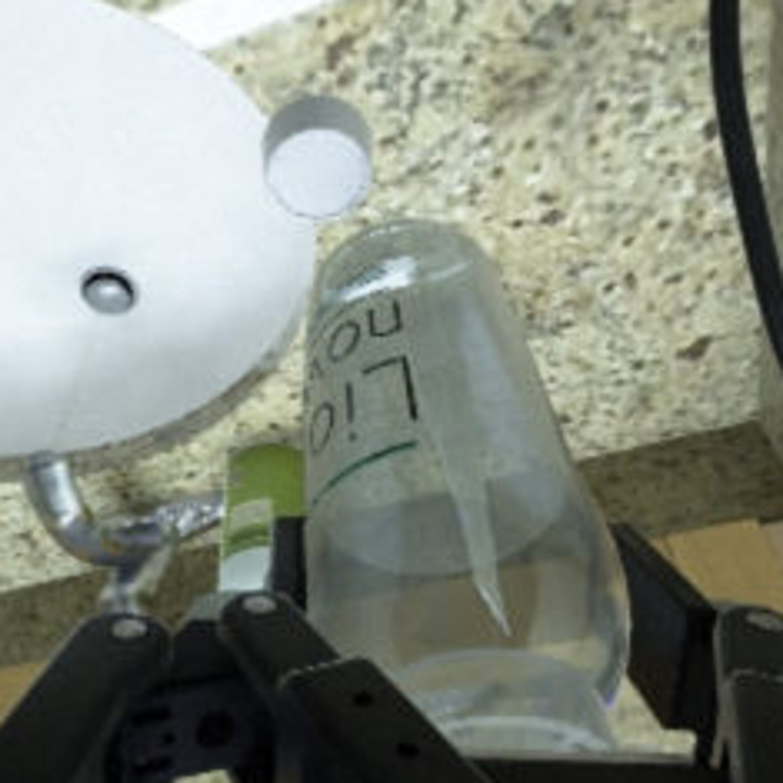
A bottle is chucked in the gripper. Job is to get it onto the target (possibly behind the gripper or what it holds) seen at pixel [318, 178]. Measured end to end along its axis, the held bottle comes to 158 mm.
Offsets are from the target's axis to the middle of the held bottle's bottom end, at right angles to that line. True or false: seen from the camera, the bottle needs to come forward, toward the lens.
True
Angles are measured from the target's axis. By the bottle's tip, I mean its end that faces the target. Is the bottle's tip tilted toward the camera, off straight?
No.
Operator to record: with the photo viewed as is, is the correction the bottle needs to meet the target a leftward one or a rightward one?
Leftward
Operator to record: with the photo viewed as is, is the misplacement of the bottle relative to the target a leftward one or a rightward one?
Rightward
